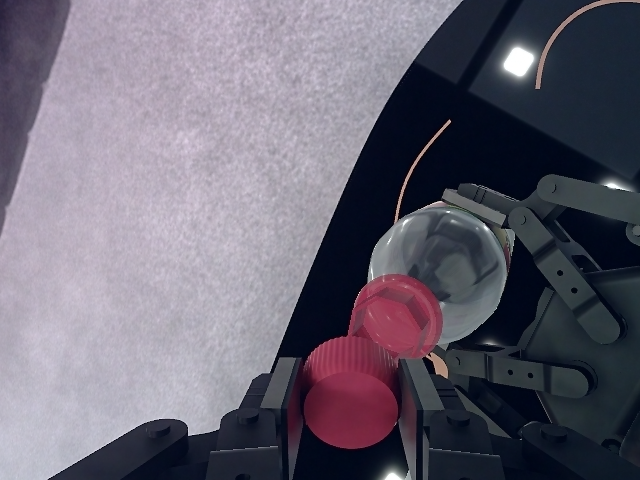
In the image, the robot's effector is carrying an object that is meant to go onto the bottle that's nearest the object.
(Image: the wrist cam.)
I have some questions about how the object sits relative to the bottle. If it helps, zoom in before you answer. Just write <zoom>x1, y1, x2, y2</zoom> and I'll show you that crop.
<zoom>220, 230, 470, 480</zoom>
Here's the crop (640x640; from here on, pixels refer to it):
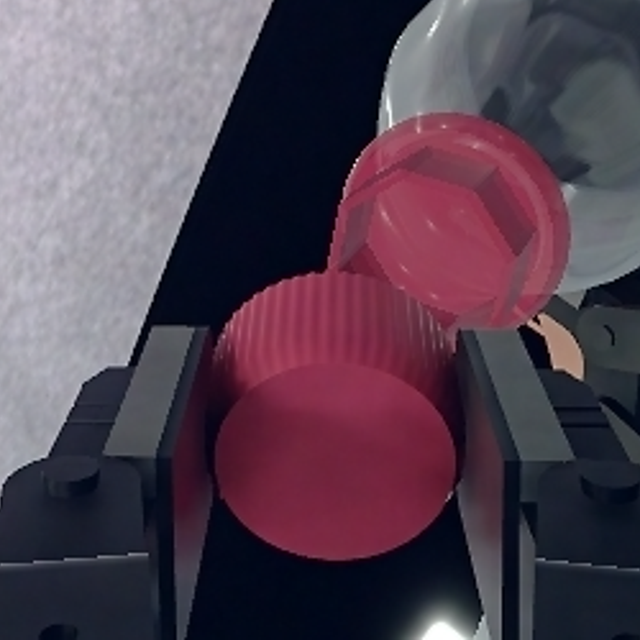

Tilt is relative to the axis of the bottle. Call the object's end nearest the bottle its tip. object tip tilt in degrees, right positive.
-19

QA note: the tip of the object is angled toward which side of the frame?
Left

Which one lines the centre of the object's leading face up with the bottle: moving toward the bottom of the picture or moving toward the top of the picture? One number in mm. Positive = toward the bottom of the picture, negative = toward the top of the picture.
-12.8

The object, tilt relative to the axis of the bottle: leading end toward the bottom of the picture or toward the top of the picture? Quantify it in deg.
up, 11°

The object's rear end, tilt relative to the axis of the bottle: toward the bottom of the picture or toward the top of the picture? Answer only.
down

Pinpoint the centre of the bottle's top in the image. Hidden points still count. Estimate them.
(418, 265)

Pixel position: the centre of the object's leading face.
(333, 377)

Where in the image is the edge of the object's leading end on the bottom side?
(332, 477)

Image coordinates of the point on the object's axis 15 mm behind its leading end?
(334, 458)

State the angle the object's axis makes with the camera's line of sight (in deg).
36°

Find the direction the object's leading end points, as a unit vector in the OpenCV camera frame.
[0.05, -0.35, 0.94]

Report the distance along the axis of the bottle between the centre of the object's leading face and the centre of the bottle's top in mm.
8.6 mm

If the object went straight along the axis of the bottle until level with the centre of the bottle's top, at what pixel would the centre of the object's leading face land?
(355, 351)

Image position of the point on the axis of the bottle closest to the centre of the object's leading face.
(399, 288)

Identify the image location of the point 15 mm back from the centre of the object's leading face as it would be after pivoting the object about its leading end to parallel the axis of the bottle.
(289, 430)
